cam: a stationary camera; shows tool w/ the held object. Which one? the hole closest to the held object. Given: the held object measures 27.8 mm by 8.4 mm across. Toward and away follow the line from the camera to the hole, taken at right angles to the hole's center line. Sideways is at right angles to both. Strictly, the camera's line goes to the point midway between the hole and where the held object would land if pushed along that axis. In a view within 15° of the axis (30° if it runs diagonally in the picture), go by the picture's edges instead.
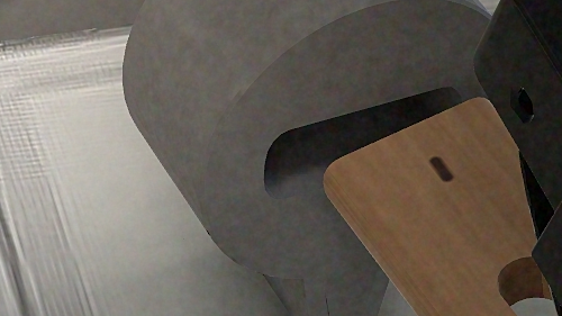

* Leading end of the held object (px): [408, 148]
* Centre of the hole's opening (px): [363, 143]
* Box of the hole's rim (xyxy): [263, 87, 461, 198]
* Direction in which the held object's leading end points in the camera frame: [-0.37, -0.55, 0.75]
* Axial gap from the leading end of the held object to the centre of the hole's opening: 8.7 mm
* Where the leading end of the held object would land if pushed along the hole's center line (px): [380, 113]
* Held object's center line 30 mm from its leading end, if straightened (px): [513, 281]
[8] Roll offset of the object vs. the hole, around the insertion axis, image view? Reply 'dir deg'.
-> ccw 11
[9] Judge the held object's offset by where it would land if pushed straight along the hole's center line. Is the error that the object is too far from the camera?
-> No
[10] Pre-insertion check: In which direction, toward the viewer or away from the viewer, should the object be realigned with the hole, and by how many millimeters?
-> Away from the viewer, 3.1 mm
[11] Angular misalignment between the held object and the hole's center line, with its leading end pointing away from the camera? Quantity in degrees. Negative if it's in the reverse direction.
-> 1
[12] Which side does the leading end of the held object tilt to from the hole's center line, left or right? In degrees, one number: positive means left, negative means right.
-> 1
